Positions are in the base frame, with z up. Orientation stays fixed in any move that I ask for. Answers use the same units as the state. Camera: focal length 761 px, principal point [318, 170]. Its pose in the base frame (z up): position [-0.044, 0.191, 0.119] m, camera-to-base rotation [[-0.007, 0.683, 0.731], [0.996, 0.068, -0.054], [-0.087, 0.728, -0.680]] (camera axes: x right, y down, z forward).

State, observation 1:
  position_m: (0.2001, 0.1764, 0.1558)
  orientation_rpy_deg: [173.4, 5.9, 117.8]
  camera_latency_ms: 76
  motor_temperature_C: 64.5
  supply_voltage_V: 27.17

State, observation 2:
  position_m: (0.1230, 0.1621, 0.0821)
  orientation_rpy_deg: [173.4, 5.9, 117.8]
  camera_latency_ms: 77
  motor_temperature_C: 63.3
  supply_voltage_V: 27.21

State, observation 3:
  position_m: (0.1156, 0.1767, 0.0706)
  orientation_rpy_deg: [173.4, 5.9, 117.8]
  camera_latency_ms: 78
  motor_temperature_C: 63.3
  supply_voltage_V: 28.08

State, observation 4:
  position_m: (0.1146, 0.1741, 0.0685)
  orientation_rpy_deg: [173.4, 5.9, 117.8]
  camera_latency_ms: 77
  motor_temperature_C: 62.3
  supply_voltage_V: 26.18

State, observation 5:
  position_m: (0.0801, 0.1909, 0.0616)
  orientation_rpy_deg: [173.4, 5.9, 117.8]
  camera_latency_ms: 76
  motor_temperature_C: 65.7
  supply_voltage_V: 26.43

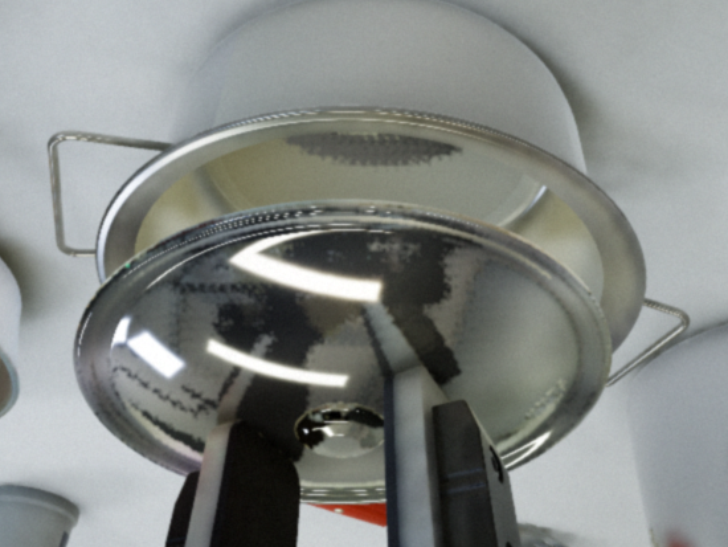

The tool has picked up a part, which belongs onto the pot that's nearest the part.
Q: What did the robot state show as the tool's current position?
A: (0.0801, 0.1909, 0.0616)
